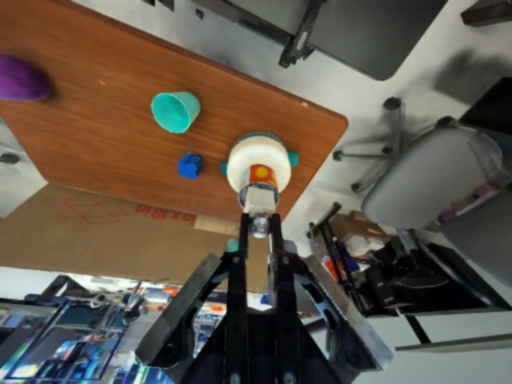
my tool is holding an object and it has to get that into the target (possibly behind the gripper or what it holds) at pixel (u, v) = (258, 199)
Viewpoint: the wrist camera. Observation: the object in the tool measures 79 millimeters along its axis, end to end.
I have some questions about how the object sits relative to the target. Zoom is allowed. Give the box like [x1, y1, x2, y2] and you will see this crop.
[200, 150, 340, 290]
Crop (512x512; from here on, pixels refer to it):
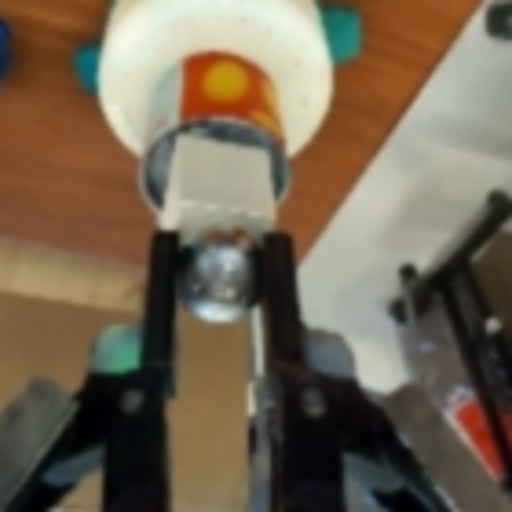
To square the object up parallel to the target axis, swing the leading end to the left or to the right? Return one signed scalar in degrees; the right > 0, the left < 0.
1
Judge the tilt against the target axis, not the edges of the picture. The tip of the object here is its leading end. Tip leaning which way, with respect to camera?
Away from the camera.
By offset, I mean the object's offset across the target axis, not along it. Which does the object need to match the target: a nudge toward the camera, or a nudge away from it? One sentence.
It needs a nudge away from the camera.
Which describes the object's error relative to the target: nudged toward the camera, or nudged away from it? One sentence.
It's nudged toward the camera.
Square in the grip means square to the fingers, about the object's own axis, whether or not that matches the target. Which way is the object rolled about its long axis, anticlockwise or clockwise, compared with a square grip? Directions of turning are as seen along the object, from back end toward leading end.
clockwise
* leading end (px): [214, 182]
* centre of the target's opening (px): [214, 181]
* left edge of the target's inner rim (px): [145, 181]
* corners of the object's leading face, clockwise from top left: [177, 132], [268, 149], [248, 229], [162, 215]
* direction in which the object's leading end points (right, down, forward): [-0.01, -0.33, 0.95]
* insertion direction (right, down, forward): [0.01, -0.64, 0.77]
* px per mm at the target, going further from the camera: 1.7
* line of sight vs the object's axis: 22 degrees
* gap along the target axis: 13.7 mm
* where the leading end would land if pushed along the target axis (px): [214, 160]
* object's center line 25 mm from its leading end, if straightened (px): [214, 230]
